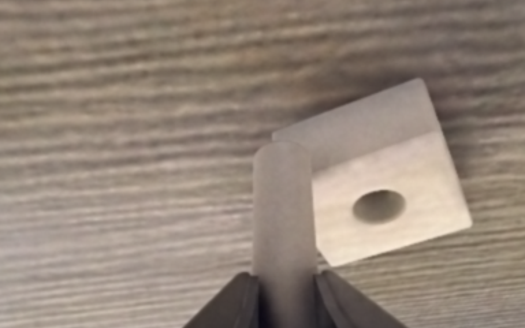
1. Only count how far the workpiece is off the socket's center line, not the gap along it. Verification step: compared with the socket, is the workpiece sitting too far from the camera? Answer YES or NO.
NO
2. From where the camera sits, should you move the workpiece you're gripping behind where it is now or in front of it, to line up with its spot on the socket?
Behind
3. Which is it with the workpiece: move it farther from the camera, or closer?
Move it farther from the camera, 20 mm.
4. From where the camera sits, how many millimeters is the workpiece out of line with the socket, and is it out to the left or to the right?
15 mm, to the left
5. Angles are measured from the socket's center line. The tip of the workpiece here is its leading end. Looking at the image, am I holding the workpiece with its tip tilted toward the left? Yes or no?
No
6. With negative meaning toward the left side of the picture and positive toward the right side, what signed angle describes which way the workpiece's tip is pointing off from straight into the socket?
+2°
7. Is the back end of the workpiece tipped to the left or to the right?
left
